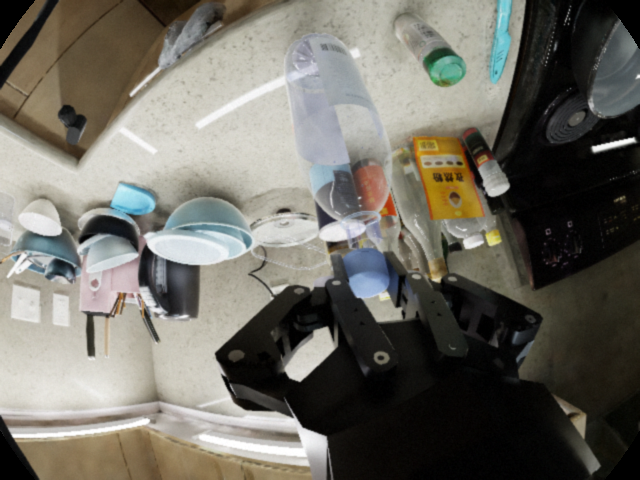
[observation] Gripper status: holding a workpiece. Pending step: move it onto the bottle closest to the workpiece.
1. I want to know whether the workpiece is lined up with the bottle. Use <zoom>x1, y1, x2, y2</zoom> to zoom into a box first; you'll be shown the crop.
<zoom>310, 210, 410, 310</zoom>
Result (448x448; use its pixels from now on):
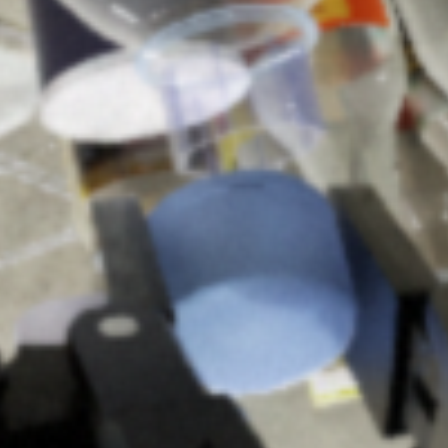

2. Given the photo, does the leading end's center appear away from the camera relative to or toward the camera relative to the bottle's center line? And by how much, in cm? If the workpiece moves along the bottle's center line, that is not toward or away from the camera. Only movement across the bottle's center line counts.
Can't tell exactly from this view: somewhere between 1.10 cm toward and 0.10 cm toward. I'd look again from closer, or from another side.

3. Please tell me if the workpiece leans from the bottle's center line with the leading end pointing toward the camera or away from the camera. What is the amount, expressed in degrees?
26° away
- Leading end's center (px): (236, 239)
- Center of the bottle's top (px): (249, 151)
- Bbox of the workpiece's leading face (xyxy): [135, 168, 334, 301]
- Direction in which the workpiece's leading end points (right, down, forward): [-0.04, -0.69, 0.72]
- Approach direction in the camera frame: [-0.15, -0.93, 0.34]
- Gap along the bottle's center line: 1.49 cm
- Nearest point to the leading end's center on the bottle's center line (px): (269, 242)
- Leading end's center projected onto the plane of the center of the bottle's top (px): (216, 145)
